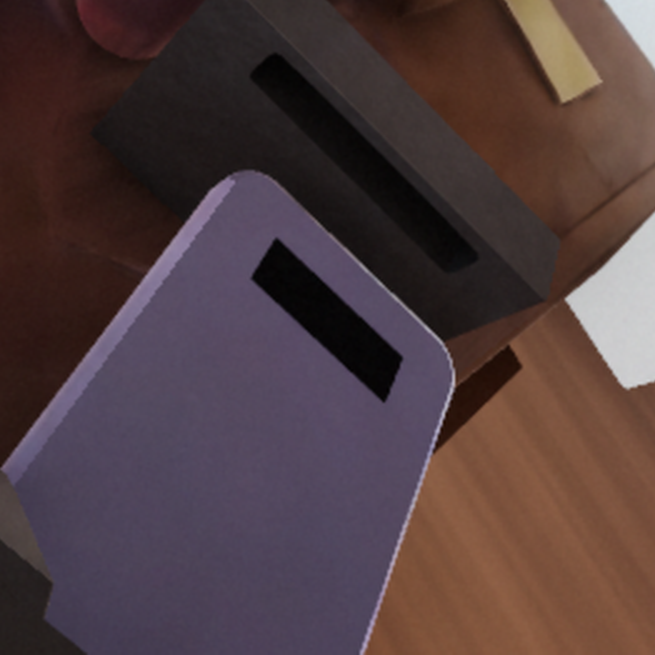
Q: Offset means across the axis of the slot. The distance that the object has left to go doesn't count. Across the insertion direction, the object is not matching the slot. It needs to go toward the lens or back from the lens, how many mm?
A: Toward the lens, 8.9 mm.
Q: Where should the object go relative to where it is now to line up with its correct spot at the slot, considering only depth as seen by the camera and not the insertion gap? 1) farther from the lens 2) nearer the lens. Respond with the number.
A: 2
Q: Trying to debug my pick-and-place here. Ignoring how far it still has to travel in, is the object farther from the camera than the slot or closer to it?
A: Farther
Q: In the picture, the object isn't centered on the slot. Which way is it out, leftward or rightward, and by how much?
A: Rightward, 8.0 mm
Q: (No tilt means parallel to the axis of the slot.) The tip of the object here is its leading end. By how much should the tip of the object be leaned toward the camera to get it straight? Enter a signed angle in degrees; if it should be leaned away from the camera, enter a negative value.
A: -5°
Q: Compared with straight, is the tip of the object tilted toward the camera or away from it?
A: The tip is tilted 5° toward the camera.
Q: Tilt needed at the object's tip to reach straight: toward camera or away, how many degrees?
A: Away, 5°
